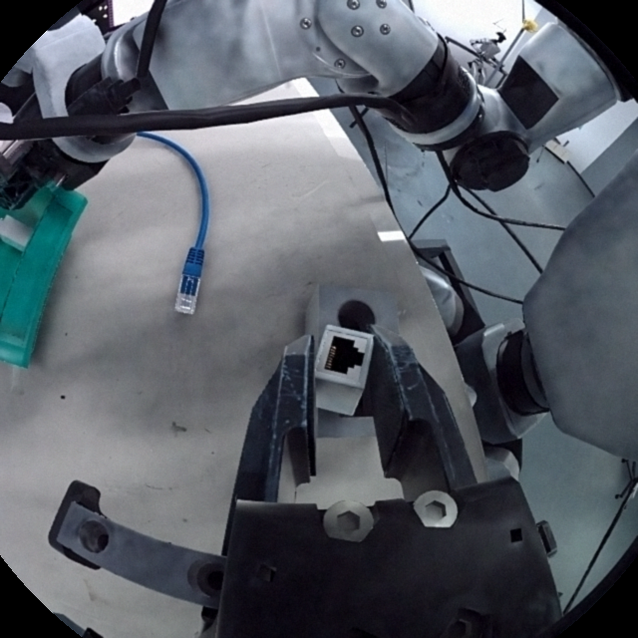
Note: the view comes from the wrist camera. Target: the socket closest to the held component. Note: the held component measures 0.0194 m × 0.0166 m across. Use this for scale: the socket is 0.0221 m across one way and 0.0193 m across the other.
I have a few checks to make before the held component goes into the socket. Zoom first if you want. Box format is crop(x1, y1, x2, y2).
crop(250, 310, 420, 480)
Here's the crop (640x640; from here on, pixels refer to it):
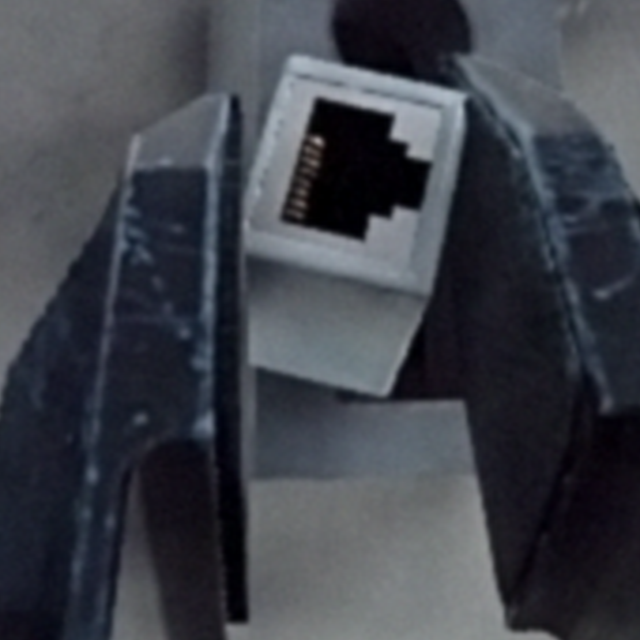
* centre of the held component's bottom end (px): (333,301)
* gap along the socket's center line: 5.7 mm
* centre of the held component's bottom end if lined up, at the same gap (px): (429,307)
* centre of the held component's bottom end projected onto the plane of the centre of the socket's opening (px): (320,306)
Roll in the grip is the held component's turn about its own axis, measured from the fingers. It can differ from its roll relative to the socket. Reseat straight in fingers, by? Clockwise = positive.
-15.9°
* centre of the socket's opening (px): (412,311)
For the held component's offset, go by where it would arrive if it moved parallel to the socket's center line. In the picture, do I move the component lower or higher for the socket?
Move it lower in the picture.
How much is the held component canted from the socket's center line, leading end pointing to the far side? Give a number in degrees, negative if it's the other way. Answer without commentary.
9.1
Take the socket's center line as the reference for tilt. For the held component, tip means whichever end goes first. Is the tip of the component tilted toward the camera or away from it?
away
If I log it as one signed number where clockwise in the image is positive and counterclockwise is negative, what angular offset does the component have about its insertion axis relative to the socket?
16.4°
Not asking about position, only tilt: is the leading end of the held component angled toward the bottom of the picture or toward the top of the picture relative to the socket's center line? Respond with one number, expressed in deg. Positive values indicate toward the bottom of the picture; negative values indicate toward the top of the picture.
15.9
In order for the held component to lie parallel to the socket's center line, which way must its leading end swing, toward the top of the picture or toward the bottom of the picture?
up
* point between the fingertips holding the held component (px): (336,101)
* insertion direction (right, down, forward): [-0.21, 0.34, 0.92]
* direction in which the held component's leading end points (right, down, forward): [0.01, 0.55, 0.84]
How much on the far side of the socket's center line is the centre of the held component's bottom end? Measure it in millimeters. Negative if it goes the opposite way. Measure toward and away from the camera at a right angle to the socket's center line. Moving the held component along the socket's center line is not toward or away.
-10.9
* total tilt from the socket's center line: 18.3°
